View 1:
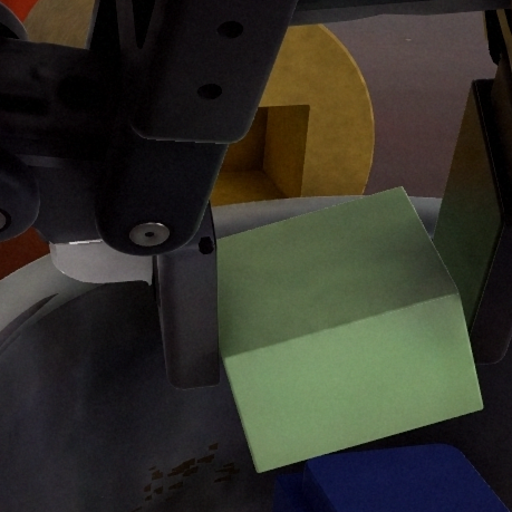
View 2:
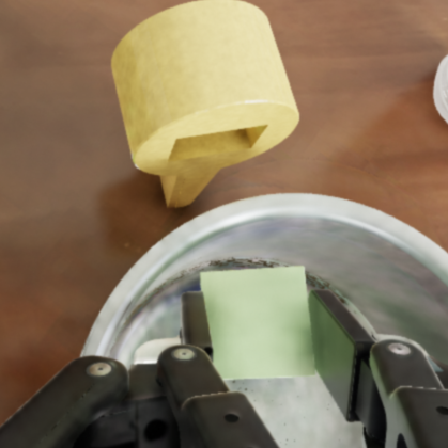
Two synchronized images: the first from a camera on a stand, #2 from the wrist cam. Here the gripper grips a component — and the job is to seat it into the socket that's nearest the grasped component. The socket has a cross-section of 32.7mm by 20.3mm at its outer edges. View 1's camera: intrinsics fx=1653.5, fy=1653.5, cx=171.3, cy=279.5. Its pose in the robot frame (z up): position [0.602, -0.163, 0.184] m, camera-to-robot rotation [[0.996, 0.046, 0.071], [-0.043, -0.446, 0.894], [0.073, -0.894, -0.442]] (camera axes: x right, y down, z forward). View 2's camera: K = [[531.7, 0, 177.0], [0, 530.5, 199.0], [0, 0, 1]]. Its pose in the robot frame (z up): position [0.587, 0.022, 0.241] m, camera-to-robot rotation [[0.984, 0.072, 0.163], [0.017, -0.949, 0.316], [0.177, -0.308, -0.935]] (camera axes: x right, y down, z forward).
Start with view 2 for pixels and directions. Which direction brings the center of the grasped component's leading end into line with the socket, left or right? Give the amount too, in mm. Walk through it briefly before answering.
Leading end at (252, 272), socket at (216, 143)
Gap along the axis ≈ 46.6 mm
Pushed straight in, it lands at (215, 141)
Its miss has a component of 0.1 px left
Scale that way ≈ 2.9 px/mm
Offset = 0.1 / 2.9 = 0.0 mm
Answer: 0.0 mm
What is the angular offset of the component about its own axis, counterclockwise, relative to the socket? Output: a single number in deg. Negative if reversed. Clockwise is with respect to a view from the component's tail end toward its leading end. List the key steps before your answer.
Across its leading end, its midline runs from (203, 275) to (302, 269)
Matched to the socket, that would run from (204, 273) to (298, 271)
So it's rolled about 19° counterclockwise
Answer: +19
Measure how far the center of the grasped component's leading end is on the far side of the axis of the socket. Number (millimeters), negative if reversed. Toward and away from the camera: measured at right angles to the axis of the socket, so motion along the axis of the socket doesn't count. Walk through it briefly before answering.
View 2: leading end at (252, 272), socket at (216, 143)
View 1: leading end at (311, 270), socket at (216, 164)
Let g be the gap along the axis, d the offset away from view 2's camera, and s the offset to the right in view 2
s ≈ 0.0 mm
In view 2 it looks 42.9 mm out along the axis: 0.94 g + 0.34 d = 42.9
In view 1 it looks 21.0 mm out along the axis: 0.5 g + 0.81 d + 0.31 s = 21.0
Solving: g = 46.7 mm, d = -2.9 mm
Answer: -2.9
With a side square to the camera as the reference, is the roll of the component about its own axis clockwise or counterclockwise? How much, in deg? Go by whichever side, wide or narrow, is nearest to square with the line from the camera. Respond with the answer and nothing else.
1 degree counterclockwise
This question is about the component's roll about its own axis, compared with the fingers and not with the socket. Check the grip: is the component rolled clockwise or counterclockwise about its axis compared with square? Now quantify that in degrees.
12 degrees counterclockwise
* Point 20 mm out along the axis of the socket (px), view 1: (255, 211)
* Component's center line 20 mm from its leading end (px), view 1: (338, 339)
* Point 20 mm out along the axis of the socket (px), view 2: (231, 197)
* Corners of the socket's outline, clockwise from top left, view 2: (176, 138), (268, 124), (251, 148), (167, 162)
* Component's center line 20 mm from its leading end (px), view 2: (257, 336)
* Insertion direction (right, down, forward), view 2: [-0.23, -0.94, 0.26]
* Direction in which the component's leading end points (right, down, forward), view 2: [-0.04, -0.96, 0.27]
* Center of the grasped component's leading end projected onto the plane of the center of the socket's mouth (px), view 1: (212, 151)
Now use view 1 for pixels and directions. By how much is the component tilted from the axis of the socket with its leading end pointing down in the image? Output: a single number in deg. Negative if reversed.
-1
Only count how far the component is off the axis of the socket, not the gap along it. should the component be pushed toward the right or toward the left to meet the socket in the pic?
toward the right
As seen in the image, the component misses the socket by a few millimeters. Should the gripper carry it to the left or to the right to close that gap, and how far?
To the right, 0.8 mm
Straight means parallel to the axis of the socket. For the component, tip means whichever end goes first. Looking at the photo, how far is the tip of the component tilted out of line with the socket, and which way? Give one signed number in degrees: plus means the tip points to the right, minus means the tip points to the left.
11°
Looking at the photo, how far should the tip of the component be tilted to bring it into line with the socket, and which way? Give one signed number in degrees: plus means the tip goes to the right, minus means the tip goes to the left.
-11°
